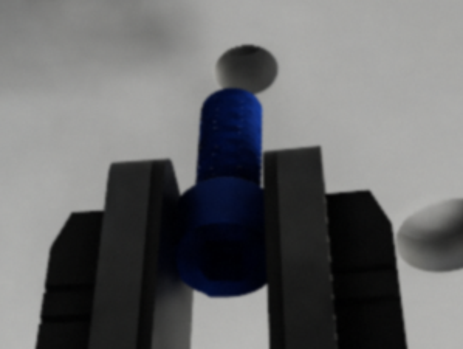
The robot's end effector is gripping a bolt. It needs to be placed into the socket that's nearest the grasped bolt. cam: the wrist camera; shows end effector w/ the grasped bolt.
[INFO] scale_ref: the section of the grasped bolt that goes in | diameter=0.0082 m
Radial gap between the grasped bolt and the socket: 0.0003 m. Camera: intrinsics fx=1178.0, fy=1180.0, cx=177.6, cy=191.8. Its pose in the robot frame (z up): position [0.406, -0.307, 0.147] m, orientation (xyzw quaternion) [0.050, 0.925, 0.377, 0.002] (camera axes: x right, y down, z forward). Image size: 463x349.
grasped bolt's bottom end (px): [231, 111]
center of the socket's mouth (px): [245, 71]
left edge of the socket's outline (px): [214, 75]
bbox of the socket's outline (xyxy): [214, 46, 276, 95]
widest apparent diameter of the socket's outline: 63 px
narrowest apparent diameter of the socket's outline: 49 px
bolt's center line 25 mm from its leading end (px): [225, 242]
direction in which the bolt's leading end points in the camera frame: [0.06, -0.67, 0.74]
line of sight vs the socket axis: 39°
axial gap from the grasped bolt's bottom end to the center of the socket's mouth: 10.7 mm
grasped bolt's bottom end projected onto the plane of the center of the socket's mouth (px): [226, 61]
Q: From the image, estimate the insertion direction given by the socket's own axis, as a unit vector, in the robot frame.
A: [0.00, 0.00, -1.00]
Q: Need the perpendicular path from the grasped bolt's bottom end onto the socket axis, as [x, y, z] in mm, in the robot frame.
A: [-2.6, 2.1, 0.0]
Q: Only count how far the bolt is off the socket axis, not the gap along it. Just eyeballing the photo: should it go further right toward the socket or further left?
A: It should go further right.
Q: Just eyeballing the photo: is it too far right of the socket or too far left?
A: It's too far left.
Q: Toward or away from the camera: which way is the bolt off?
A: Toward the camera
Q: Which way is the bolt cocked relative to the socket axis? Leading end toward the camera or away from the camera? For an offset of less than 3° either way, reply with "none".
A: none
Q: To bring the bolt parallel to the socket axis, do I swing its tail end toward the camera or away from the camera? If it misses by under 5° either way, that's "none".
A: none
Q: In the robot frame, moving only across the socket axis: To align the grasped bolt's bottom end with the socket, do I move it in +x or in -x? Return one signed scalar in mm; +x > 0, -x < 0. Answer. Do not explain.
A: -2.6
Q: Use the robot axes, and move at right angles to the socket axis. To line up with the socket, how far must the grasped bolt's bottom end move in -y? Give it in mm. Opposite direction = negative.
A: -2.1
